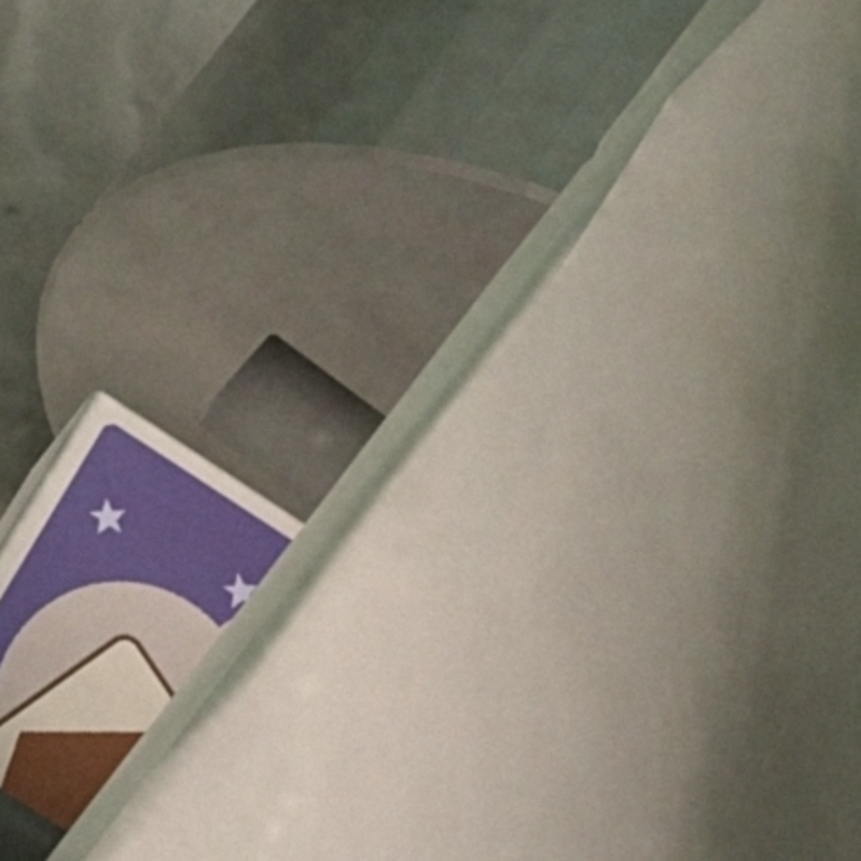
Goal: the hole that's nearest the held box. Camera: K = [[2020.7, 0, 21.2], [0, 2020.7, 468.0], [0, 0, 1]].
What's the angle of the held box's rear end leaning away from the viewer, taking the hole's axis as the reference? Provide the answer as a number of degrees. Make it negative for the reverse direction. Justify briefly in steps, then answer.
If it were straight, the held box would be seen about 59° from end-on
It's seen about 61° from end-on
Its rear end leans 61 - 59 = 2° away from the viewer, so its leading end points toward the viewer
Final answer: 2
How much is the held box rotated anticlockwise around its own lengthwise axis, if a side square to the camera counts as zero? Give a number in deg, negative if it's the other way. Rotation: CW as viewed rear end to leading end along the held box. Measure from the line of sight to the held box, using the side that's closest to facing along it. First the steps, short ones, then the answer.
Across its leading end, its midline runs from (65, 424) to (604, 776)
Square to the camera, that would run from (50, 457) to (638, 753)
So it's rolled about 13° clockwise
Final answer: -13
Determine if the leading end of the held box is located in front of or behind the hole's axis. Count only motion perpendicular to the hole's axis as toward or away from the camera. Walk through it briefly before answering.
Leading end at (336, 601), hole at (473, 559)
Gap along the axis ≈ 17.9 mm
Pushed straight in, it lands at (427, 454)
Its miss has a component of 67.8 px toward the viewer
Scale that way ≈ 6.25 px/mm
Offset = 67.8 / 6.25 = 10.8 mm
Final answer: In front
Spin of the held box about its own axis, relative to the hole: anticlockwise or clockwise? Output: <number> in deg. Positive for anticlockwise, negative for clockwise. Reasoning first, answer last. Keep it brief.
Across its leading end, its midline runs from (65, 424) to (604, 776)
Matched to the hole, that would run from (65, 424) to (605, 776)
So it's rolled about 0°
Final answer: 0
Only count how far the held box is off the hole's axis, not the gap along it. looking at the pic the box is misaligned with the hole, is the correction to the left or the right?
to the right
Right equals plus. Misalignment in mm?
-8.4 mm
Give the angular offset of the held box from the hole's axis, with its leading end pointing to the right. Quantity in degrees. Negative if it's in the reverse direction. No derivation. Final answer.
-4
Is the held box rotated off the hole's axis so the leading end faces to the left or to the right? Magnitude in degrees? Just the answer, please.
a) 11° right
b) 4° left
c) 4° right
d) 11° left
b
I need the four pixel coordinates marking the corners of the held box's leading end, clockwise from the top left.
(99, 380), (663, 750), (550, 800), (35, 464)
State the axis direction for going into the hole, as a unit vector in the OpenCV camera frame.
[0.52, -0.70, 0.48]
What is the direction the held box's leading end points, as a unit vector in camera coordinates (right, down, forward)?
[0.47, -0.75, 0.46]
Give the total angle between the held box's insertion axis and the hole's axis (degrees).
4°
